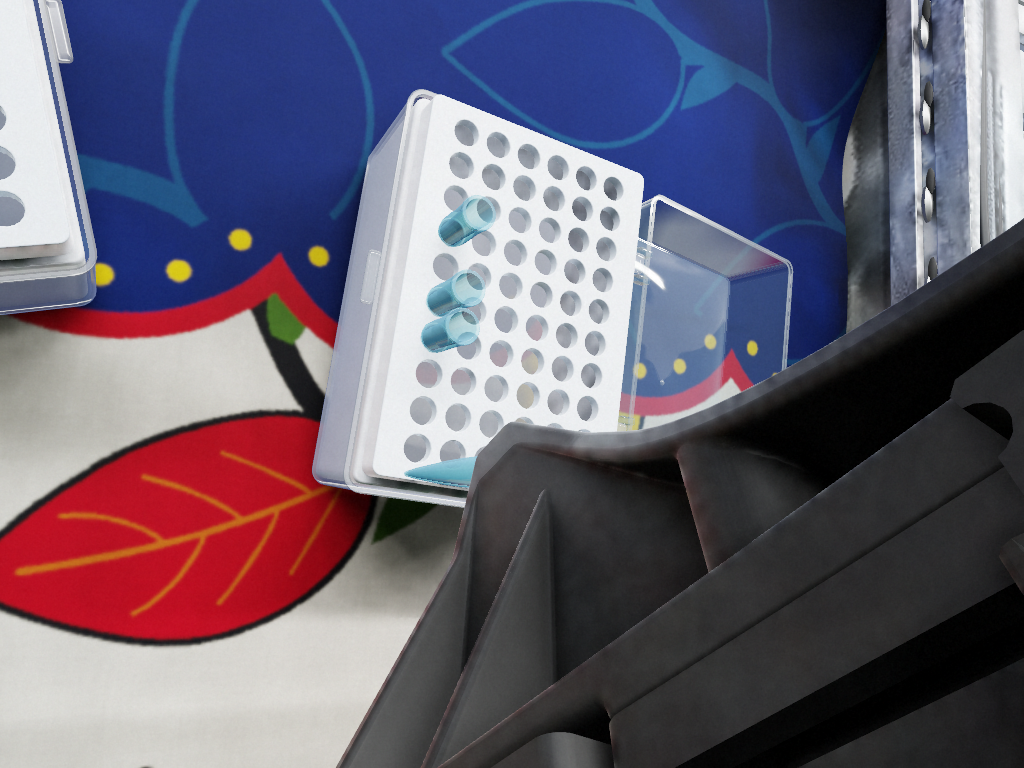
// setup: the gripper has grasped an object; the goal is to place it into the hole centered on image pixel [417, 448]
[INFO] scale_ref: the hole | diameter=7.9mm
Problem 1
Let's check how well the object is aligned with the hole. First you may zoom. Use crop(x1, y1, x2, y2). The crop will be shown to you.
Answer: crop(330, 410, 470, 550)
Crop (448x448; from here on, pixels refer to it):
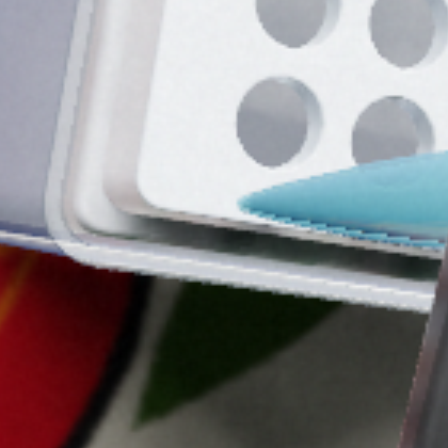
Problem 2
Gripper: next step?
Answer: Move the object 6.7 mm toward the top of the picture and 4.3 mm further from the camera. Then guide it straight in.
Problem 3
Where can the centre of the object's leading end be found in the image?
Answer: (245, 203)
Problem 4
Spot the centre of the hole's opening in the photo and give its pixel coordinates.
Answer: (280, 123)
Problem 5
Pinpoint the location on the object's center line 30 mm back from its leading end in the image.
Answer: (389, 201)
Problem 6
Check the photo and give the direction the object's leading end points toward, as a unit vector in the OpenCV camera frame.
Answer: [-0.47, 0.11, 0.88]
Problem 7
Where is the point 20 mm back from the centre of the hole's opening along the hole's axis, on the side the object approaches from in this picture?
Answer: (370, 118)
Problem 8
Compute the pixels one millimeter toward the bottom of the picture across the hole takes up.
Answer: 11.8
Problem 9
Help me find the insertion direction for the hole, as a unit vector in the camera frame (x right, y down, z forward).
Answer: [-0.46, 0.10, 0.88]
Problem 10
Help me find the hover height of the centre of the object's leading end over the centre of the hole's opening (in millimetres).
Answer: 3.4 mm
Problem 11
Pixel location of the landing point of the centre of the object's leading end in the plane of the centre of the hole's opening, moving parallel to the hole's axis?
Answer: (231, 203)
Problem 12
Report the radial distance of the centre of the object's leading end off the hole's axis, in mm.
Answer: 8.0 mm
